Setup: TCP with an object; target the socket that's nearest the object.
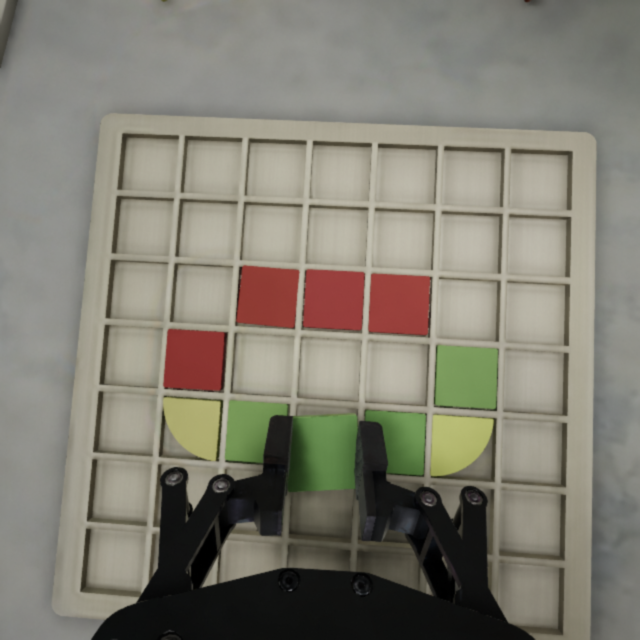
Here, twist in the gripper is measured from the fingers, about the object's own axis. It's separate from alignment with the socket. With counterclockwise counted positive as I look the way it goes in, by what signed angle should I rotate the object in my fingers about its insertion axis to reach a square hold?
-6°
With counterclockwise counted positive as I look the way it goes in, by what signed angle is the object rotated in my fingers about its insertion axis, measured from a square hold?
6°
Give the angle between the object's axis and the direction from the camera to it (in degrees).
14
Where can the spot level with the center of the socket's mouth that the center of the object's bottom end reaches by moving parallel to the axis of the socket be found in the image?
(324, 434)
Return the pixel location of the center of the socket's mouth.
(325, 438)
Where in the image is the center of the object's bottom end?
(322, 450)
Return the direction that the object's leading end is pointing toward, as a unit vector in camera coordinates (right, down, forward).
[-0.03, 0.07, 1.00]
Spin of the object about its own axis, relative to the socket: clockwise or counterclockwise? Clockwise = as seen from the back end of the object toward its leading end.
Counterclockwise
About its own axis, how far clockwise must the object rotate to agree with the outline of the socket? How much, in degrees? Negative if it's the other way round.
6
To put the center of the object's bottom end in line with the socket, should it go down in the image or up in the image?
Down
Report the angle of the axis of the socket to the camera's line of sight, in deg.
13
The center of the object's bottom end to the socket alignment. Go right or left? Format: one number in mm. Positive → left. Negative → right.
-1
